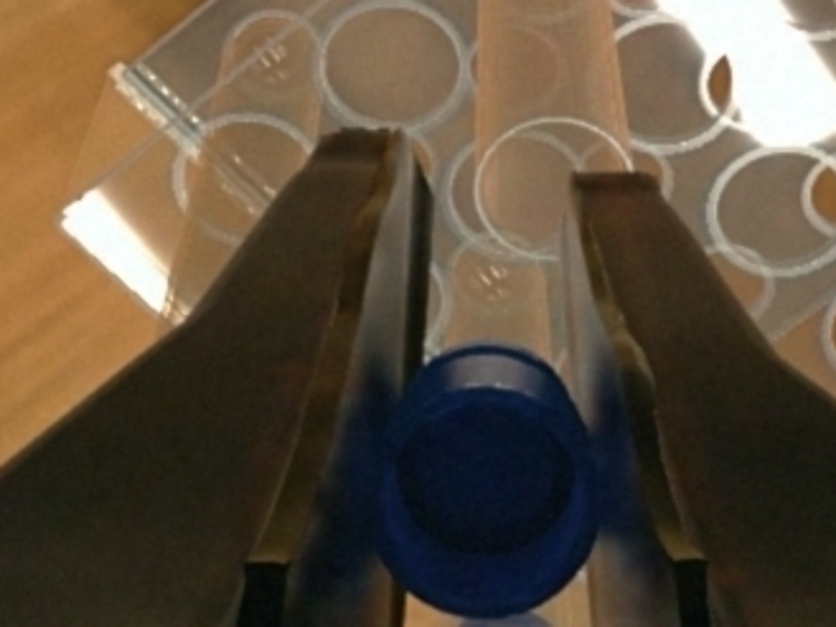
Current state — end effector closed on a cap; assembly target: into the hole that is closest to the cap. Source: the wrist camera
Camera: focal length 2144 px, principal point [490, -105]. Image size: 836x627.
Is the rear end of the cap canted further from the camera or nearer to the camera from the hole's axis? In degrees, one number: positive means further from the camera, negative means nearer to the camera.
-21
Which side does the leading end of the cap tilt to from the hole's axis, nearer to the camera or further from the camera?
Further
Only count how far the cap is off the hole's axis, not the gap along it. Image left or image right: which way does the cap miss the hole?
Image left
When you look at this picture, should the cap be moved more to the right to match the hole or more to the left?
right
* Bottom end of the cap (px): [487, 421]
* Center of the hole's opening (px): [554, 189]
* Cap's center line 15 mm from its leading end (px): [484, 494]
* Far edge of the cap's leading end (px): [489, 508]
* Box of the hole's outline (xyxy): [479, 122, 630, 254]
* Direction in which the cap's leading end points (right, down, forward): [0.01, -0.03, 1.00]
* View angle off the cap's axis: 15°
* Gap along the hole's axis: 28.3 mm
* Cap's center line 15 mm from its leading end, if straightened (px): [485, 583]
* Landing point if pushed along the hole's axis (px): [490, 191]
